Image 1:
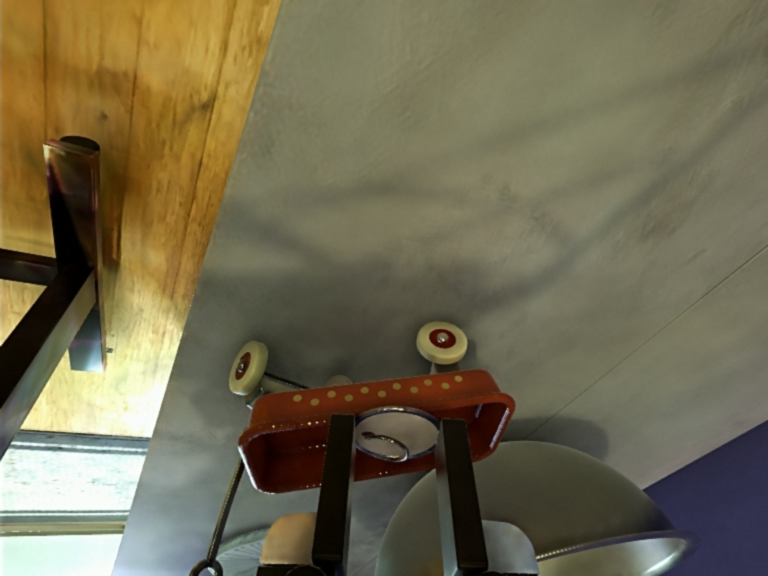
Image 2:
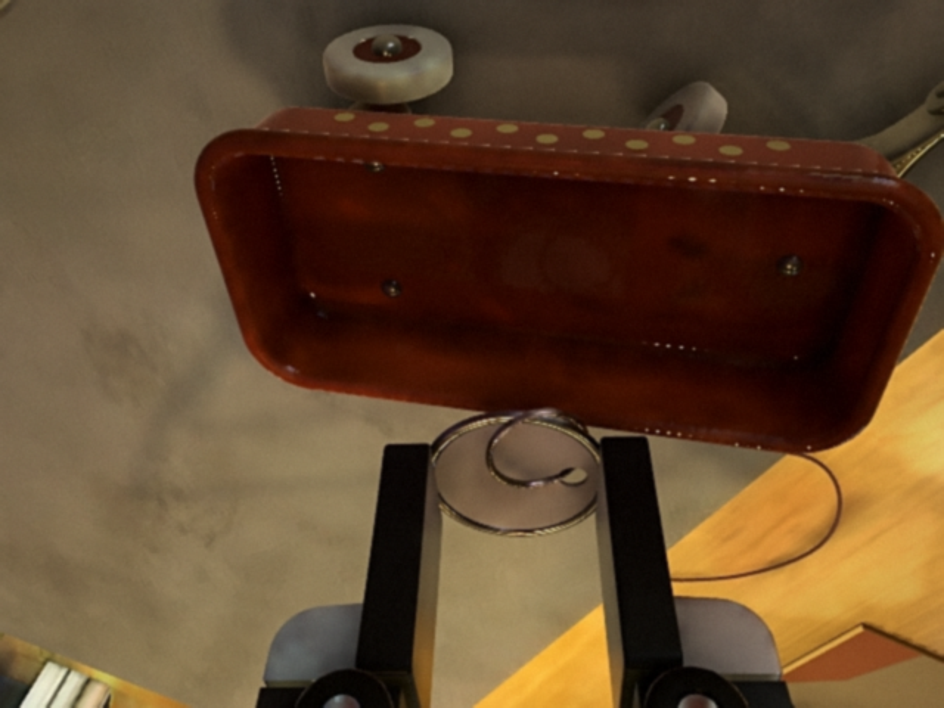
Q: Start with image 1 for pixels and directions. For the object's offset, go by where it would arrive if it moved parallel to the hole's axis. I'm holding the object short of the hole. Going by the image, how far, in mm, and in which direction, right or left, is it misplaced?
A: 4.7 mm, right
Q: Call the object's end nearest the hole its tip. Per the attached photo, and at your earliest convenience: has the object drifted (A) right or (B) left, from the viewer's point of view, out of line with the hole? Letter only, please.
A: A
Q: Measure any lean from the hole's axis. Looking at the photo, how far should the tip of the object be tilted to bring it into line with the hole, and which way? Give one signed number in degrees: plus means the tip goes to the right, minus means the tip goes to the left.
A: -10.8°
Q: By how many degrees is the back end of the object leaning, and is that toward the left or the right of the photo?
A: 10.8°, toward the left.
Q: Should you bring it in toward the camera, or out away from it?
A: Out away from it
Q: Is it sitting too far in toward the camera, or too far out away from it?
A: Too far in toward the camera
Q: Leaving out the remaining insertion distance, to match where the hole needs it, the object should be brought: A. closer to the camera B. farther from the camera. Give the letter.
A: B
